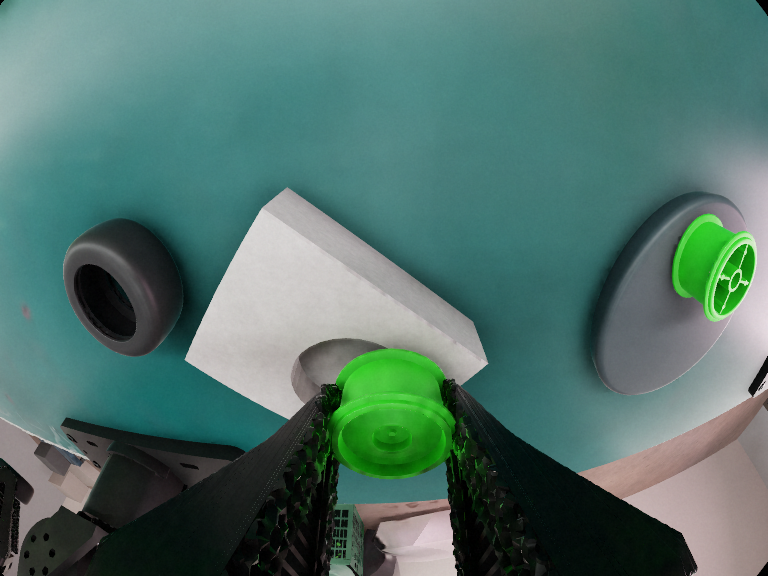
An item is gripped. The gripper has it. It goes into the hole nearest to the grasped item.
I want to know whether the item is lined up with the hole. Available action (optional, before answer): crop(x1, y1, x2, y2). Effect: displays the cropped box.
crop(160, 186, 550, 576)
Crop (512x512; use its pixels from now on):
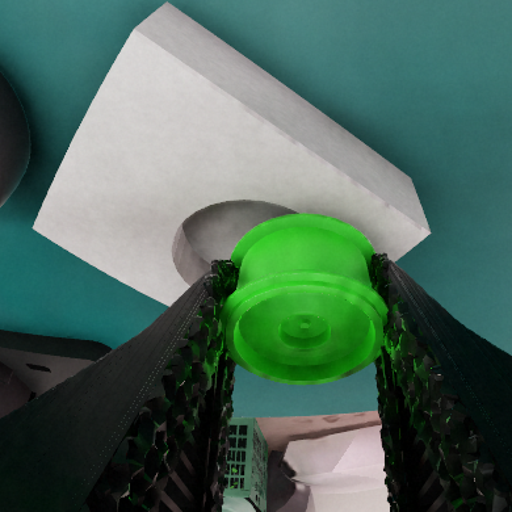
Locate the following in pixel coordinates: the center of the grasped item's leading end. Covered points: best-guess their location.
(303,270)
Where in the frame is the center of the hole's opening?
(251,262)
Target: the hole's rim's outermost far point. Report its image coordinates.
(252,310)
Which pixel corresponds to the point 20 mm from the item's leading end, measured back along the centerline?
(304,335)
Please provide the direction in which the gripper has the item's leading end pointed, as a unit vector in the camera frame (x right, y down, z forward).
[0.01, -0.38, 0.92]
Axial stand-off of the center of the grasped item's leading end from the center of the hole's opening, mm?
2 mm
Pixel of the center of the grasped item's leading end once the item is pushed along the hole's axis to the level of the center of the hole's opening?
(303,263)
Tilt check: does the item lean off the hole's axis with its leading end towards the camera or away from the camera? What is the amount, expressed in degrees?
away, 7 degrees
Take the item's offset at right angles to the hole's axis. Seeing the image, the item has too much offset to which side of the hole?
The right
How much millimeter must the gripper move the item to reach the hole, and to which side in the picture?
12 mm to the left
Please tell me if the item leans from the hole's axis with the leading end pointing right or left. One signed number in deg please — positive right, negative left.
1
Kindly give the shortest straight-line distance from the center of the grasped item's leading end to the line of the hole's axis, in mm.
12 mm
